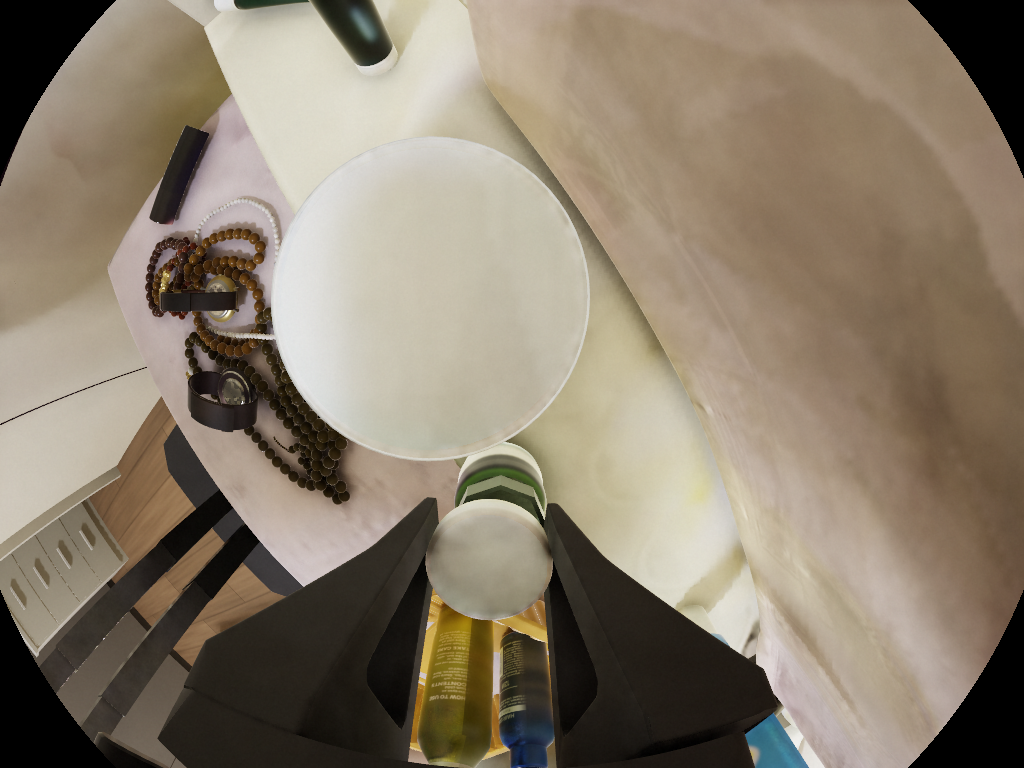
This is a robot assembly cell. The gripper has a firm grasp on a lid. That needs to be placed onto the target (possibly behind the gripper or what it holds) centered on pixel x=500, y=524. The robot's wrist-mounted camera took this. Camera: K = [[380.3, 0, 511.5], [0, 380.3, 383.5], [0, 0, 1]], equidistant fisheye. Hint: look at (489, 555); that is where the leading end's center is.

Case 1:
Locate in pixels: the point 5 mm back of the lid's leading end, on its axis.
(489, 562)
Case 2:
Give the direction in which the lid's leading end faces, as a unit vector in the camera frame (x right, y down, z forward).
[-0.02, 0.04, 1.00]
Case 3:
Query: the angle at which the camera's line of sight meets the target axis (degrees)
35 degrees
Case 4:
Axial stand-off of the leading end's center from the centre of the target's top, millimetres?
12 mm
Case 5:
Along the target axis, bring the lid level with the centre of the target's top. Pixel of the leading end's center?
(490, 529)
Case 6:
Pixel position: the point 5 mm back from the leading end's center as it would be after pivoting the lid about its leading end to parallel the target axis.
(489, 567)
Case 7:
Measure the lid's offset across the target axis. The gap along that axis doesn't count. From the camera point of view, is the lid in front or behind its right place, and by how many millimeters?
Behind, 2 mm
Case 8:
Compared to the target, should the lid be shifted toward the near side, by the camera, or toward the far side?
Toward the near side, 2 mm.
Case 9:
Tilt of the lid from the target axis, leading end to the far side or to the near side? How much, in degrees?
far side, 16 degrees
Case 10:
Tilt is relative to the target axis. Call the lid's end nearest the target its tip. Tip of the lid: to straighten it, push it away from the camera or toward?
Toward
